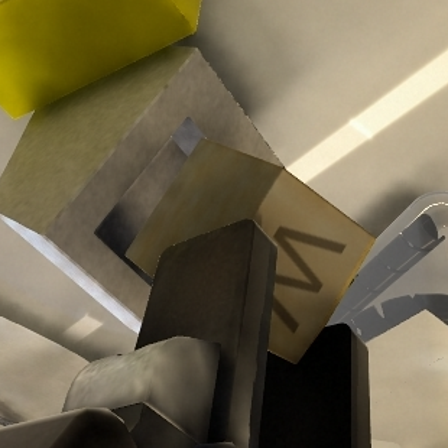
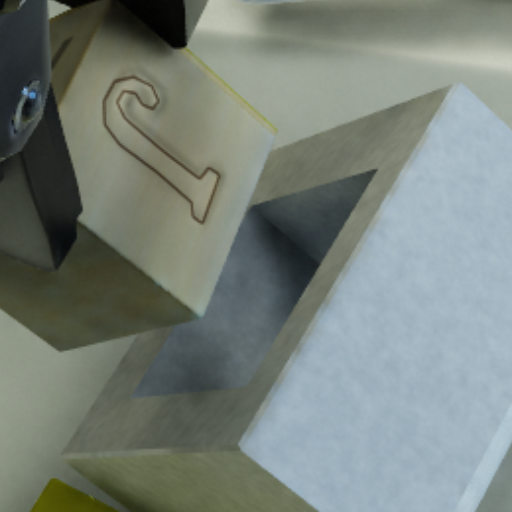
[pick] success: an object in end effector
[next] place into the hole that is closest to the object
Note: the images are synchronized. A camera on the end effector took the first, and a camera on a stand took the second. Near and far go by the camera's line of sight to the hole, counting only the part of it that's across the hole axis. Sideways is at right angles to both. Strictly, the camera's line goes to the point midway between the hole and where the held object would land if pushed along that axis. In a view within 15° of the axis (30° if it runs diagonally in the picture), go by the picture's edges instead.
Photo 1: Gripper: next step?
Tilt the object's back end 8° up in the image and 7° farther from the camera, pivoting on its leading end. Twist it 12° clockwise, as seen from its back end. Move the object 3 mm farther from the camera. Then slide it straight in.
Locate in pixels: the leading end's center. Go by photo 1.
[211, 225]
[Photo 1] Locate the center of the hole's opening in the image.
[185, 217]
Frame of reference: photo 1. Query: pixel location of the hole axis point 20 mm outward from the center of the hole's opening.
[241, 237]
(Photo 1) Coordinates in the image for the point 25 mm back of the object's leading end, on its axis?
[277, 268]
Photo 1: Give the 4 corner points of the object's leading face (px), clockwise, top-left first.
[200, 135], [288, 199], [222, 308], [123, 254]
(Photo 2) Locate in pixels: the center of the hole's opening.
[249, 287]
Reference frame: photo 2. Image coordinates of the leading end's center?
[168, 244]
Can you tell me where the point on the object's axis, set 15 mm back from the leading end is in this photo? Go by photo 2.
[86, 175]
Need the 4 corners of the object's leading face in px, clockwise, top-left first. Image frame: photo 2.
[137, 179], [280, 128], [203, 319], [58, 356]
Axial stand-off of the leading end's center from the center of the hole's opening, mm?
13 mm
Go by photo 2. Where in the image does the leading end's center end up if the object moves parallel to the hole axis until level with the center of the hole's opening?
[241, 304]
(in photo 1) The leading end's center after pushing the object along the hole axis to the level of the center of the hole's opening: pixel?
[176, 212]
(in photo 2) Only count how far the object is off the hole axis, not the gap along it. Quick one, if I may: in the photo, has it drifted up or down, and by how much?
Down, 2 mm
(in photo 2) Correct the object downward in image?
No
